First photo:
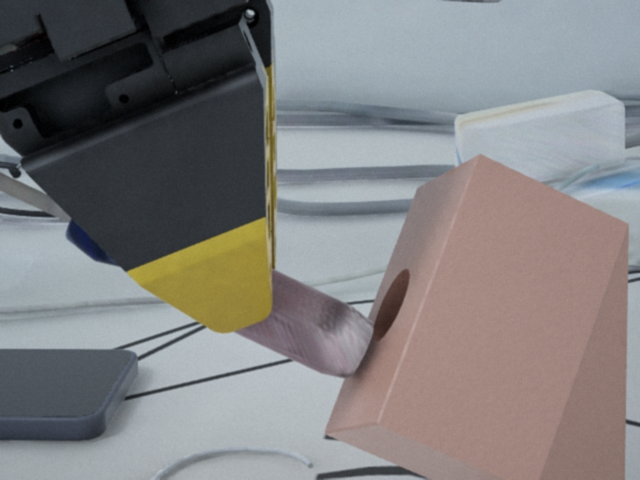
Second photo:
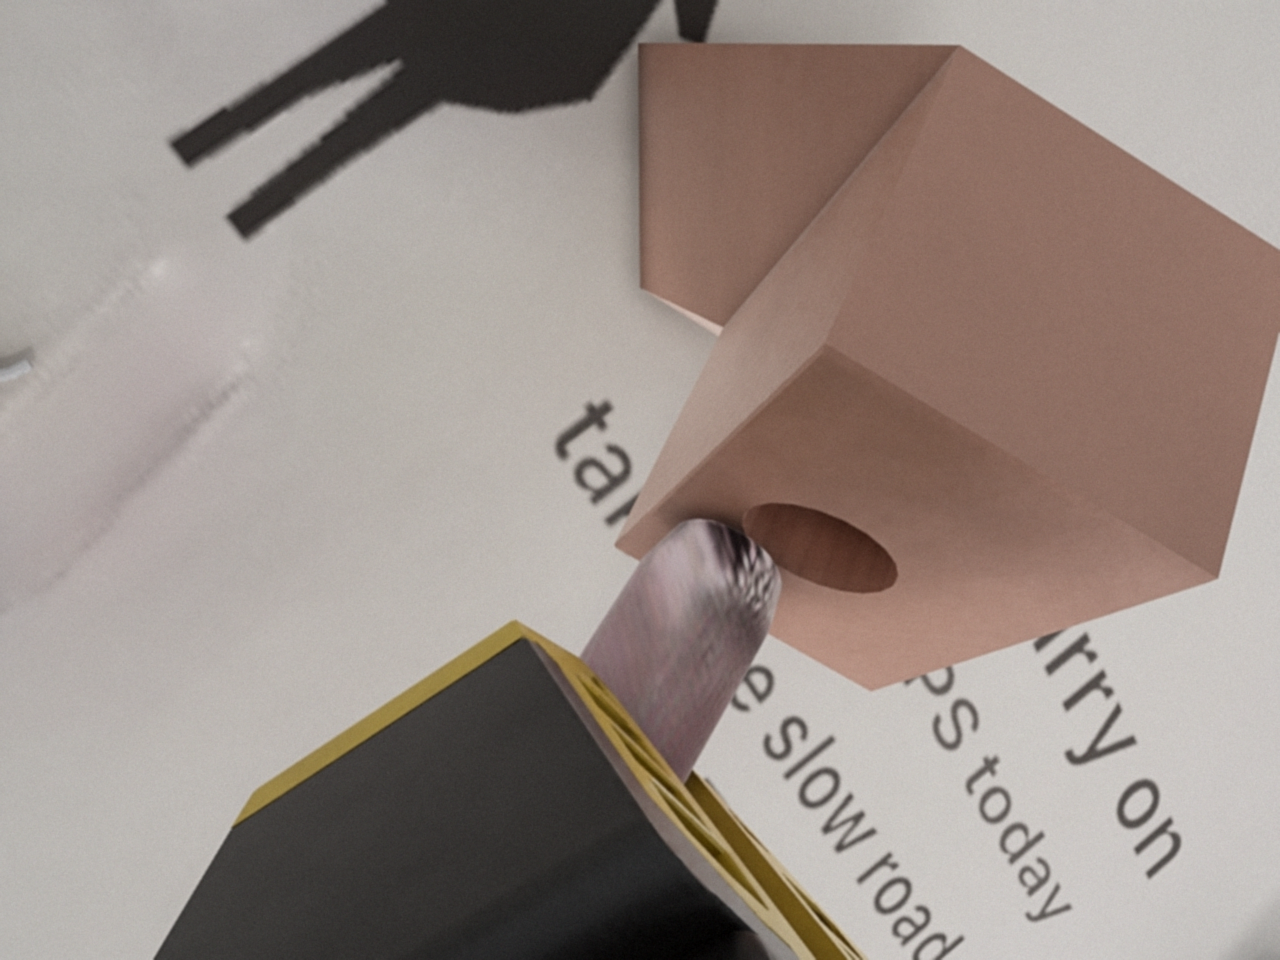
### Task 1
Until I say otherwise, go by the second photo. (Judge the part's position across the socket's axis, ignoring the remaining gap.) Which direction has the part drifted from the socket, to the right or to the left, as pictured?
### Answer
It has drifted to the left.
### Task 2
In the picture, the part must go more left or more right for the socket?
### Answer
More right
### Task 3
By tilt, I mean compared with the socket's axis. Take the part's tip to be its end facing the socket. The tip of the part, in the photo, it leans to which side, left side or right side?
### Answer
right
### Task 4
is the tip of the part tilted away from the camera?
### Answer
yes
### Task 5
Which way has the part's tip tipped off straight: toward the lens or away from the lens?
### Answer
Away from the lens, by 4.6°.
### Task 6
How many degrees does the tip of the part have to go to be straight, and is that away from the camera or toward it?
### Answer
4.6°, toward the camera
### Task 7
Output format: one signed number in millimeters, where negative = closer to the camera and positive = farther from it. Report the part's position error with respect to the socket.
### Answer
11
